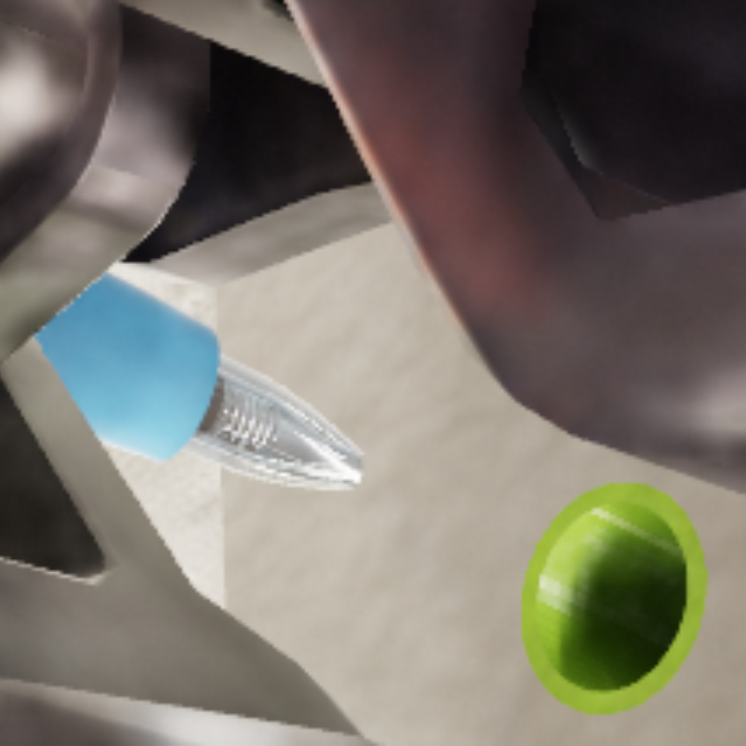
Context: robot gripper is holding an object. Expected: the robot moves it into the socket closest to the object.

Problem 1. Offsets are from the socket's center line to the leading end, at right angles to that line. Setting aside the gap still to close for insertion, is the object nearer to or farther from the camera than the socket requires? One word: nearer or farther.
farther

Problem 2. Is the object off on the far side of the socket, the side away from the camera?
Yes

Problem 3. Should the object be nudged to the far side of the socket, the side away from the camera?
No

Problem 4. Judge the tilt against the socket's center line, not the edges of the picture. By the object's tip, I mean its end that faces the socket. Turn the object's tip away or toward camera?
away
